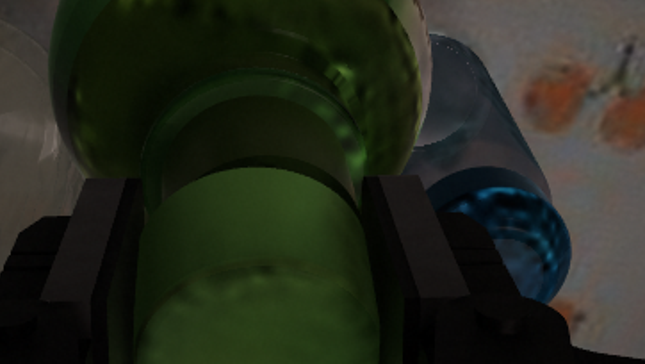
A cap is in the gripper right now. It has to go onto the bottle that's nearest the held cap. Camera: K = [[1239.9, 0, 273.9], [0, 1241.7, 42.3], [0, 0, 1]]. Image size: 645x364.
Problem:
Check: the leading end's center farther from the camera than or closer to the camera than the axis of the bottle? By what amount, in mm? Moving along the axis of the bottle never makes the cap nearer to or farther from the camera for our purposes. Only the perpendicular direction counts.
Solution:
farther, 0.3 mm
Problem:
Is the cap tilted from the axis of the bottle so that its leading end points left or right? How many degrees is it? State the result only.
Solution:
right, 1.4 degrees
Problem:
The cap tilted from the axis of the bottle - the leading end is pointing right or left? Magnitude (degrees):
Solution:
right, 1.4 degrees
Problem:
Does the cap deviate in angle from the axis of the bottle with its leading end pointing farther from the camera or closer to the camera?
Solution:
closer
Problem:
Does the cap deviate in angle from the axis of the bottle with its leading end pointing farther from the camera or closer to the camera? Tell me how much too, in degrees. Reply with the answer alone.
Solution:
closer, 6.6 degrees
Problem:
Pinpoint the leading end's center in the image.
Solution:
[252, 260]
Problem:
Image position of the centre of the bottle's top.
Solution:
[263, 245]
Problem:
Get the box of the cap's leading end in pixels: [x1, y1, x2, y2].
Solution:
[135, 165, 366, 346]
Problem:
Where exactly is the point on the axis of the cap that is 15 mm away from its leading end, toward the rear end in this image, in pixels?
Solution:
[258, 345]
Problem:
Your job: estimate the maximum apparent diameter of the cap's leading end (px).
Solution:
231 px
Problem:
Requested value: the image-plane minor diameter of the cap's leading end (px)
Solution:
180 px
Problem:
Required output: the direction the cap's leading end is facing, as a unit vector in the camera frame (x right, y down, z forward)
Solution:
[-0.06, -0.50, 0.86]
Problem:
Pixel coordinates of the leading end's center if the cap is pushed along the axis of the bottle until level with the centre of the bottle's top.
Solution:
[250, 248]
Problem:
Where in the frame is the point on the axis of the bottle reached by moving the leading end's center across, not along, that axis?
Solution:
[264, 257]
